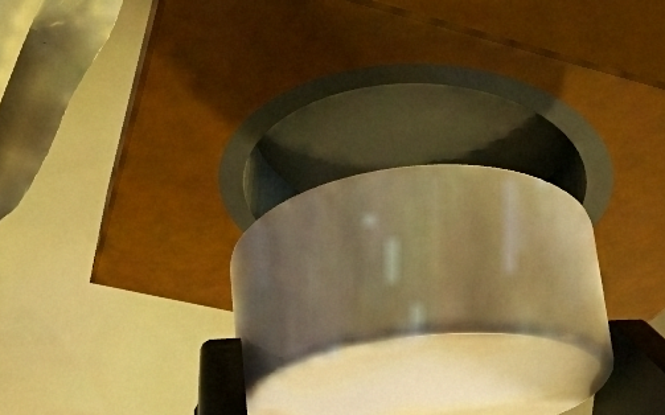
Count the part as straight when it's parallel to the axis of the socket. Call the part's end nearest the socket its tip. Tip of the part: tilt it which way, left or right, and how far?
7° to the right
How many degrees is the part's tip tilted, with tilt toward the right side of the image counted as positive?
-7°
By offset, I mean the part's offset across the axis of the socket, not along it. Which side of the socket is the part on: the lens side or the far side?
the lens side
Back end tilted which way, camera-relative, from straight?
Away from the camera.
